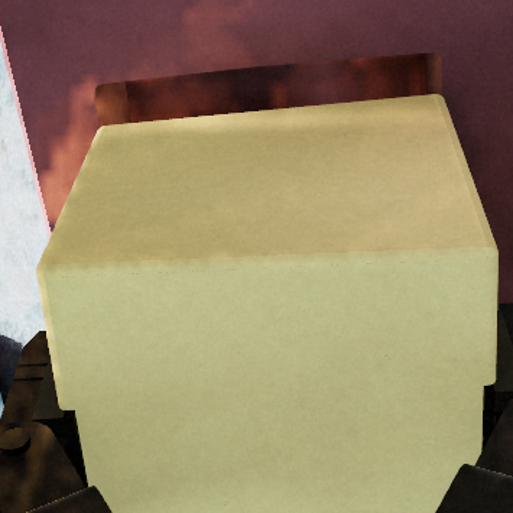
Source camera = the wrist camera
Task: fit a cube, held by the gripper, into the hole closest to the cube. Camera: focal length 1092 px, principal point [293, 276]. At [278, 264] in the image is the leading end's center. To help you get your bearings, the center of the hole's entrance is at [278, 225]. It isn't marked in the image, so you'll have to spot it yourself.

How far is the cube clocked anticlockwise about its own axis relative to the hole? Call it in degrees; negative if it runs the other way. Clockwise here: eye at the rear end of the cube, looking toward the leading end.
-1.4
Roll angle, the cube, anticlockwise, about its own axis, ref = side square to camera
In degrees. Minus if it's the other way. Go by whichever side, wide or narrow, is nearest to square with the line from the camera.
3.7
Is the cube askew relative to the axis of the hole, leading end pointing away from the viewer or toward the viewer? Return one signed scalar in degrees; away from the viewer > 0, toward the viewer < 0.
3.5
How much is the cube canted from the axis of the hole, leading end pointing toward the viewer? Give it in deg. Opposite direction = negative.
-3.5
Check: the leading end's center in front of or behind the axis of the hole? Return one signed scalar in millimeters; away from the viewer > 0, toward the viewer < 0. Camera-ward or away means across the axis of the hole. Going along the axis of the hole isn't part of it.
6.3
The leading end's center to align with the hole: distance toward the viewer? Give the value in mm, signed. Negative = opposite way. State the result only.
6.3
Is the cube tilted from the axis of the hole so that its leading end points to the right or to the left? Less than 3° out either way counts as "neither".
neither
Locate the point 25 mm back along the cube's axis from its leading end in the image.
[279, 320]
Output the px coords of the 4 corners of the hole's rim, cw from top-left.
[81, 83], [440, 48], [450, 348], [142, 373]
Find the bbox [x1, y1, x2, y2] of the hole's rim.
[81, 48, 450, 373]
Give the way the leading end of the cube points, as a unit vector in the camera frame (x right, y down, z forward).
[-0.02, -0.46, 0.89]
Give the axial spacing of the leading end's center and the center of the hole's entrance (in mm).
6.5 mm
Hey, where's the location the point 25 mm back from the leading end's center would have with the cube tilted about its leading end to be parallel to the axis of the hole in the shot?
[277, 326]
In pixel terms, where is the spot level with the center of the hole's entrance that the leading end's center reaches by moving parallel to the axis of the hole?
[279, 250]
